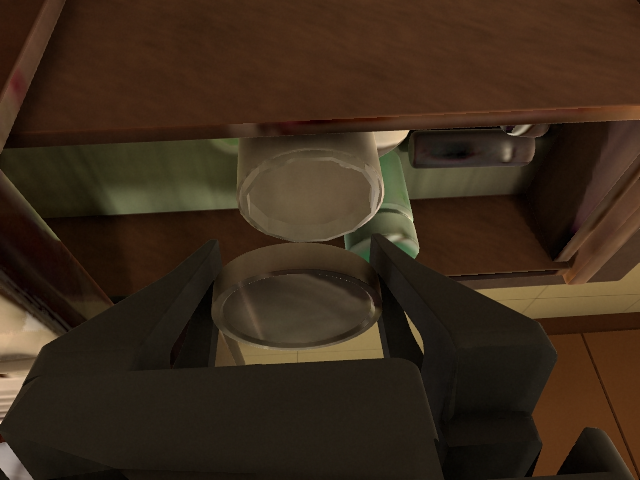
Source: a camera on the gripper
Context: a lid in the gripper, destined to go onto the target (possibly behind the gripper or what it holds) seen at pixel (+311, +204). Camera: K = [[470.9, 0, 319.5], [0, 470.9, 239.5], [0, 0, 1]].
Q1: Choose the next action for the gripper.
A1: Tilt the lid's rear end 3.0 degrees further from the camera, pivoting on its leading end. Shift the lid 6.4 mm to the right and 9.1 mm nearer to the camera. Then slide it straight on.

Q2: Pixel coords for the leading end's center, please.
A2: [297, 290]

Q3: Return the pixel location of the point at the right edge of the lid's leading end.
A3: [378, 286]

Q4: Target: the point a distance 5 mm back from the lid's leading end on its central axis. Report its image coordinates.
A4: [297, 304]

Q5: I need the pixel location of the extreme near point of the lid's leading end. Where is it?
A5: [292, 242]

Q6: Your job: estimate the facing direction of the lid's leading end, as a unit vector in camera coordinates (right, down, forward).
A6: [-0.06, -0.80, 0.60]

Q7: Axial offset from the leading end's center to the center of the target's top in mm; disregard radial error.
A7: 27.6 mm

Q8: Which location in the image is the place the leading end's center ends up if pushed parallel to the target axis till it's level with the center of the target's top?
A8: [293, 221]

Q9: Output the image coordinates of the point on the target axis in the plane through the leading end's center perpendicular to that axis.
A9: [316, 275]
